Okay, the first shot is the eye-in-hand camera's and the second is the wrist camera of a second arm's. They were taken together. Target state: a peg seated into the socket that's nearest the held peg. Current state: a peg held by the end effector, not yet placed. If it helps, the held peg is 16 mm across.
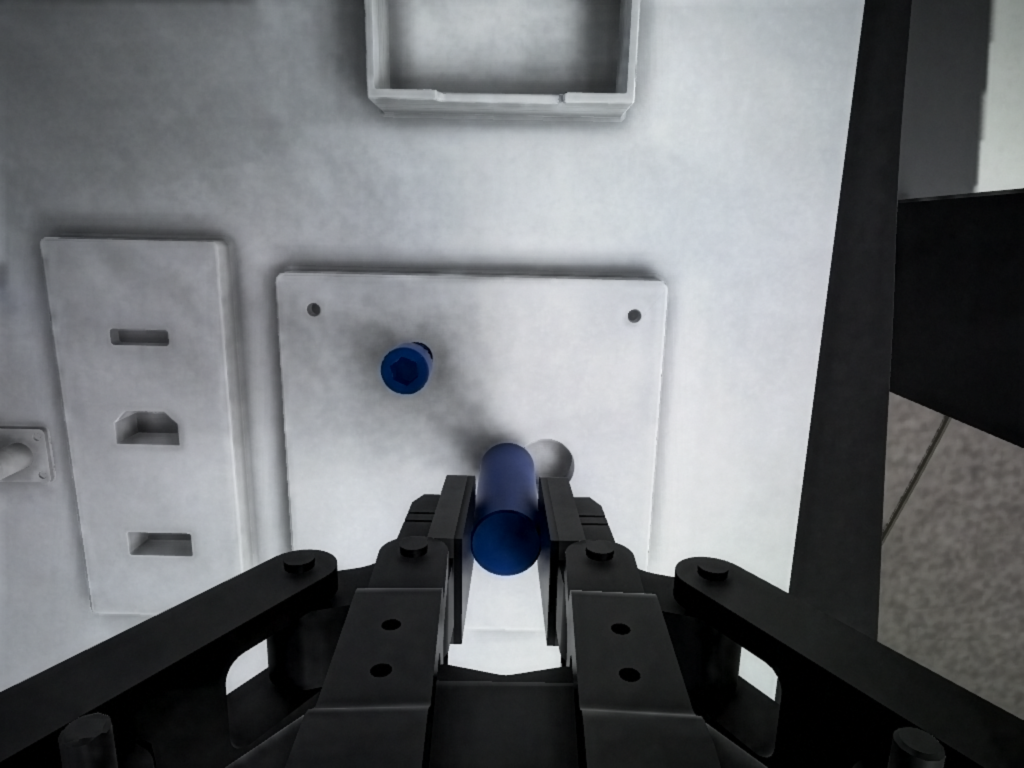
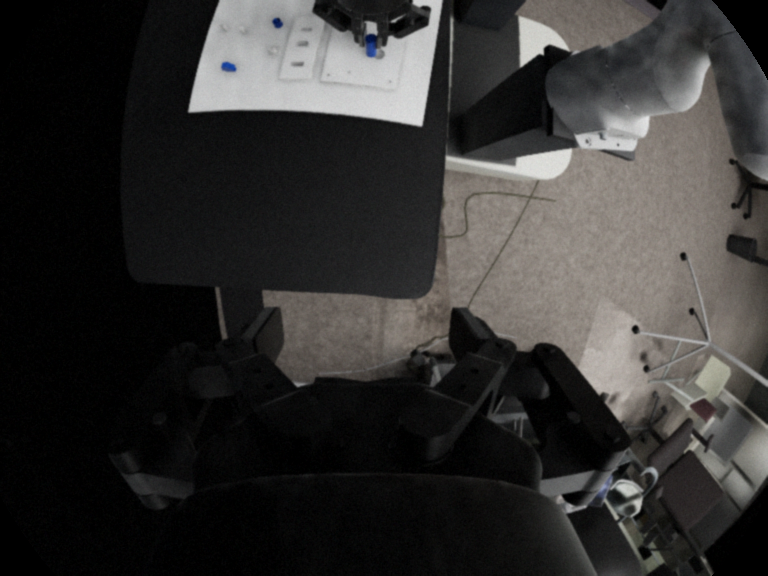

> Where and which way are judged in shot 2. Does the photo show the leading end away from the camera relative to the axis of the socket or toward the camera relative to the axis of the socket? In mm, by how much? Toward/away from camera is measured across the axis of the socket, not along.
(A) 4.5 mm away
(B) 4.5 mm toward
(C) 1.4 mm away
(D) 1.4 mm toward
C
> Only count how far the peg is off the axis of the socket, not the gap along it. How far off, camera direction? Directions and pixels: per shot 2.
1.4 mm too far from the camera.
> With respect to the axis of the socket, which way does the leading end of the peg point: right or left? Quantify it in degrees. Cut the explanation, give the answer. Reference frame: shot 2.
Left, 1°
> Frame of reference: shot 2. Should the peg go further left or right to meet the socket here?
right
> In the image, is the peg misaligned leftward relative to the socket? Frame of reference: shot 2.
Yes
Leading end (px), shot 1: (507, 468)
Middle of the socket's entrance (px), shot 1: (544, 466)
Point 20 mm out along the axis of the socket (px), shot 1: (547, 492)
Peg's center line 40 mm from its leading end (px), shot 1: (506, 526)
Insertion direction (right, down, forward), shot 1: [0.01, -0.22, 0.97]
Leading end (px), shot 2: (371, 53)
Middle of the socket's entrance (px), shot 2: (378, 54)
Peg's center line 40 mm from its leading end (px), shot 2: (371, 41)
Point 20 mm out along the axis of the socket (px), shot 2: (378, 48)
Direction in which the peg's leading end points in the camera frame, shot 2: [-0.04, -0.31, 0.95]
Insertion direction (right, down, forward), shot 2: [-0.03, -0.31, 0.95]
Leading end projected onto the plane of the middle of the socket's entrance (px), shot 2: (371, 53)
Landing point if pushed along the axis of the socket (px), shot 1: (507, 467)
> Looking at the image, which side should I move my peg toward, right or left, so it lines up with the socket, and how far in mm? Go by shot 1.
Right, 11.2 mm
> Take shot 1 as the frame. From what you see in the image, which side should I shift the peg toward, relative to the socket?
The right
